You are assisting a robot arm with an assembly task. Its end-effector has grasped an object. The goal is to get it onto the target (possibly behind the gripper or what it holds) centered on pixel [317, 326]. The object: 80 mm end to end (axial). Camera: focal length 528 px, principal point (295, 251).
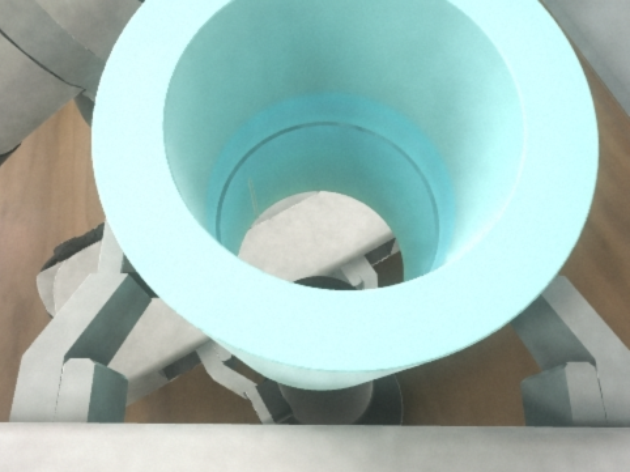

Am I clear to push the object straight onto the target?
Not yet. Tilt the object's rear end 3 degrees left and 16 degrees farther from the camera, pivoting on its leading end. Move the object 2.9 mm left and 10.5 mm farther from the camera. Then slide it straight on.
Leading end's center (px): (320, 269)
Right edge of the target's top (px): (376, 319)
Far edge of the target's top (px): (311, 275)
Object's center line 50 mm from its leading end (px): (330, 201)
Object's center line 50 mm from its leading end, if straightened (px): (306, 138)
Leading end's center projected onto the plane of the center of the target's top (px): (328, 351)
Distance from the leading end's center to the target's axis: 10.9 mm
